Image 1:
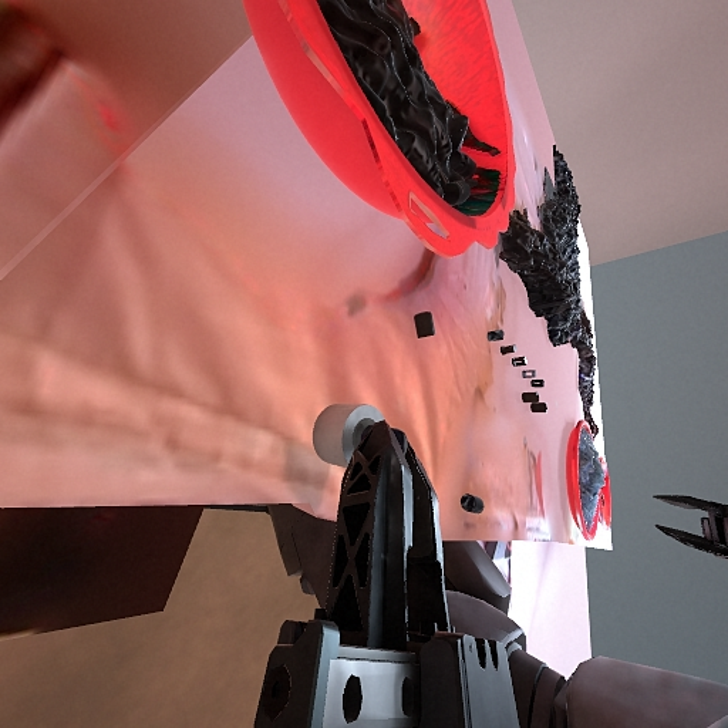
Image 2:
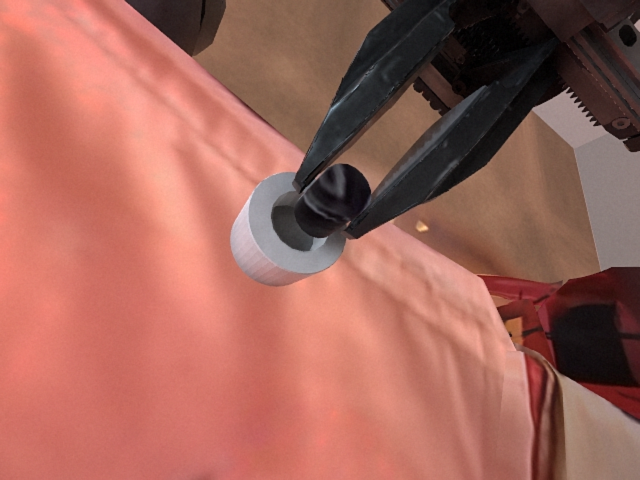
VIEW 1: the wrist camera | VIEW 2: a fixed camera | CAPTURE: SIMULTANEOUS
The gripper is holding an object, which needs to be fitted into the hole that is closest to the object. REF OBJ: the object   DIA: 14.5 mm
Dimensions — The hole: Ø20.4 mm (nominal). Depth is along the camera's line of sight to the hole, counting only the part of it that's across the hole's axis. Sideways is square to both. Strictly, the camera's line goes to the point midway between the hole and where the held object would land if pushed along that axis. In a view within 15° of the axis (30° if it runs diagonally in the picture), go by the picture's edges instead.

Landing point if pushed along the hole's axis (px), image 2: [308, 222]
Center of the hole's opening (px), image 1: [366, 437]
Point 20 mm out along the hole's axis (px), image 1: [395, 441]
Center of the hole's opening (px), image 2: [301, 220]
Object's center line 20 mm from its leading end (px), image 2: [353, 183]

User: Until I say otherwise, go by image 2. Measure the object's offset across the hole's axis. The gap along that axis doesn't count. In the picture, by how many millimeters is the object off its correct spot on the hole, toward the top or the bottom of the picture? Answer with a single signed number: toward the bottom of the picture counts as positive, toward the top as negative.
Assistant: +1.7 mm

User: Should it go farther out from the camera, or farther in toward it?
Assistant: Farther in toward the camera, 1.5 mm.

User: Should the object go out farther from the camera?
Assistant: No

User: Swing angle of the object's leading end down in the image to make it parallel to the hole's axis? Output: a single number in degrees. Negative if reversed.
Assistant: -1
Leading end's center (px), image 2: [316, 215]
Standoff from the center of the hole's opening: 5.5 mm
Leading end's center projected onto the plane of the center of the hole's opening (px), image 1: [363, 437]
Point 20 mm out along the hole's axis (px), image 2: [333, 193]
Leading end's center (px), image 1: [370, 439]
